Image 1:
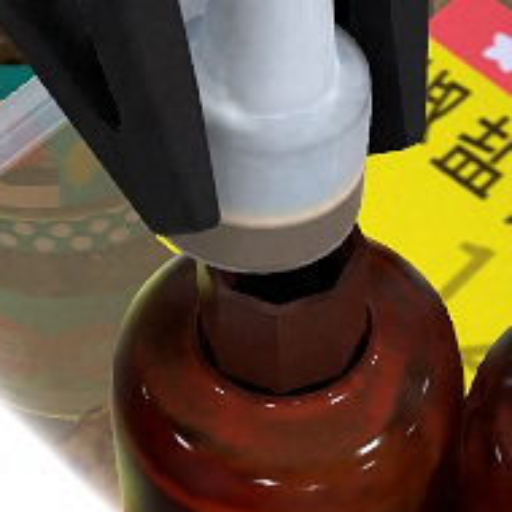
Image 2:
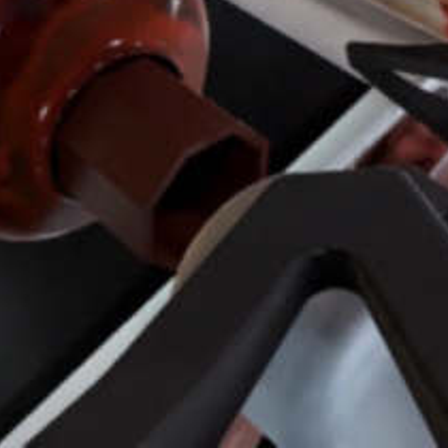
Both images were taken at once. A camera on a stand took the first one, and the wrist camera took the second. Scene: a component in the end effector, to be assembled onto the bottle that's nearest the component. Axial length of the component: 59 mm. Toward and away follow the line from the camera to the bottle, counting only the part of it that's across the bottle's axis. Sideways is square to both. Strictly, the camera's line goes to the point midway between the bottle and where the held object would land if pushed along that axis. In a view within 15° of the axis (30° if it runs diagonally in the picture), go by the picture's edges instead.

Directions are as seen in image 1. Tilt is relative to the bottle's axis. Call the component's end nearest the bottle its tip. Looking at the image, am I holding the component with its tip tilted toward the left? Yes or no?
Yes
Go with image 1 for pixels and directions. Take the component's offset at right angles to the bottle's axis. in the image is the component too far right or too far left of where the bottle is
too far left
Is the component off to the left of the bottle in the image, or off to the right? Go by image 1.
It's off to the left.
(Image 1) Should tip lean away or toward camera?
away
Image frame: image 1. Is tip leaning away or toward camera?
toward
